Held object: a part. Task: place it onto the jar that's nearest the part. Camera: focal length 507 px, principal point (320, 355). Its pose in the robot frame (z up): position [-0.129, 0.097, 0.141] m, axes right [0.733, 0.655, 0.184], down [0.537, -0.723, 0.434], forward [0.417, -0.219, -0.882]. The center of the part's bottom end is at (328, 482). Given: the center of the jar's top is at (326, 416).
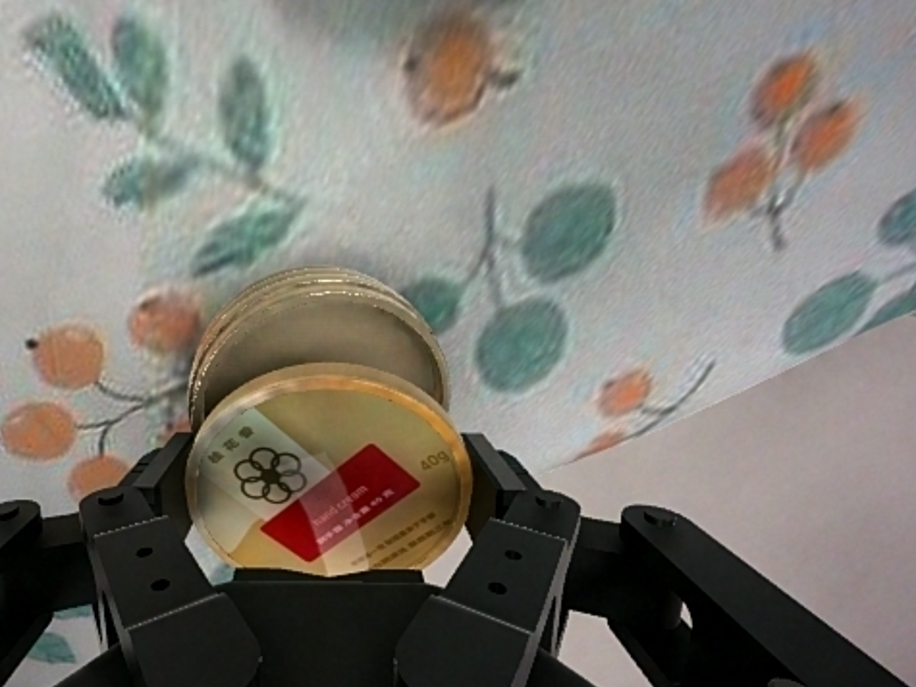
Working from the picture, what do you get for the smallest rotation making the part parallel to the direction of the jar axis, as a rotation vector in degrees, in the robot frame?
[-9, 7, 0]
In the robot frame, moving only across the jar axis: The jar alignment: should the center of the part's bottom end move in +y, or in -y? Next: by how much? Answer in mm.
+y, 12.3 mm
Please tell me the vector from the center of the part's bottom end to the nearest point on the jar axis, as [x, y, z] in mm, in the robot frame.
[-9.5, 12.3, 0.0]
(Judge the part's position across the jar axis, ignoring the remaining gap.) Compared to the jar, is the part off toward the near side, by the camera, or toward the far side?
Toward the far side, 14.6 mm.
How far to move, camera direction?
14.6 mm toward the camera.
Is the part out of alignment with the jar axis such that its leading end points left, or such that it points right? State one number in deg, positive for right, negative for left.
11
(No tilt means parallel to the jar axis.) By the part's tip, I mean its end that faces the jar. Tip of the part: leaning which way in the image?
Right
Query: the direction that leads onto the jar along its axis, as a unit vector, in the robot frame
[0.00, 0.00, -1.00]
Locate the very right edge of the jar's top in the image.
(450, 375)
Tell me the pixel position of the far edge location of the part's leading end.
(358, 573)
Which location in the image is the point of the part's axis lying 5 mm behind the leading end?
(328, 495)
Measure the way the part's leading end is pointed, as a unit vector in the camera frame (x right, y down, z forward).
[0.01, -0.47, 0.88]
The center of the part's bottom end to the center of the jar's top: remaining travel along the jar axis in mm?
8.4 mm
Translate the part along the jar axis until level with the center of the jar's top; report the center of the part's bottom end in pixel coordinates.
(322, 463)
